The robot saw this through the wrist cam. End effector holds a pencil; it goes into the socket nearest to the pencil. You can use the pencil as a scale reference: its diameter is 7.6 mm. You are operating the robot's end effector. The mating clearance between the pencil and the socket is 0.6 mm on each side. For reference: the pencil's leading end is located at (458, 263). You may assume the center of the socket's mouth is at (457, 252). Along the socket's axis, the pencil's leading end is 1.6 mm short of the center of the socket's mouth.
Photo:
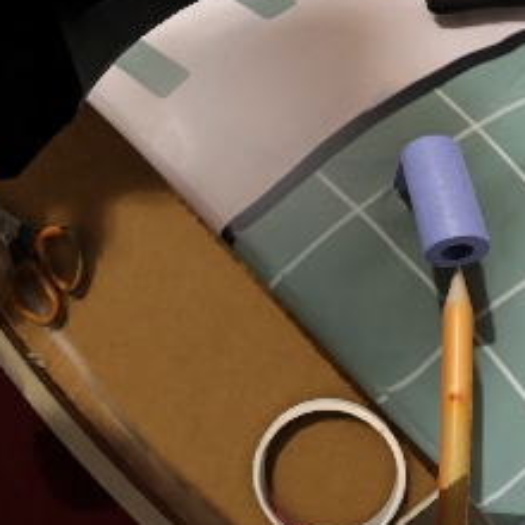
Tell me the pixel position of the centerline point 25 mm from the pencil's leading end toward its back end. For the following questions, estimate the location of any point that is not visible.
(457, 351)
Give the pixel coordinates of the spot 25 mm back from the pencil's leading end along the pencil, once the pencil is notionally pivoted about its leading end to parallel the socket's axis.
(477, 349)
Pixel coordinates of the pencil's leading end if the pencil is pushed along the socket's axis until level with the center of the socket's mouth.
(456, 258)
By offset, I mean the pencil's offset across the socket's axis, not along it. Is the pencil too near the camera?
No
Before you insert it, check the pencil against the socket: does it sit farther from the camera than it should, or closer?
Farther
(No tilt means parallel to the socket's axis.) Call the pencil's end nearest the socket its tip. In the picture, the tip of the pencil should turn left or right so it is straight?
left
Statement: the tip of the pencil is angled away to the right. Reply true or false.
true
